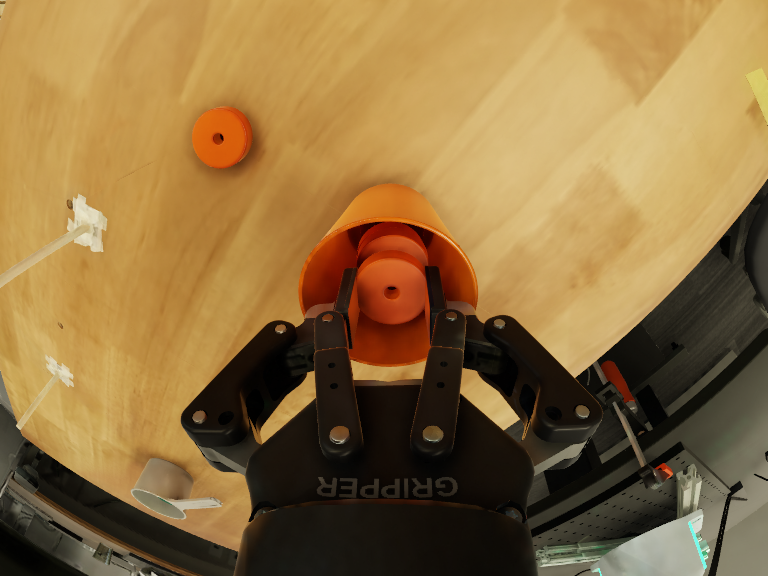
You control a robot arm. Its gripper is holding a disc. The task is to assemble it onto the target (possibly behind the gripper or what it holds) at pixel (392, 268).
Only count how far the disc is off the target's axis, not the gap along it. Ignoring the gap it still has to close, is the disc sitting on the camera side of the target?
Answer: No

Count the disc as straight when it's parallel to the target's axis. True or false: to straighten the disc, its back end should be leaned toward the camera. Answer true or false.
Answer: false
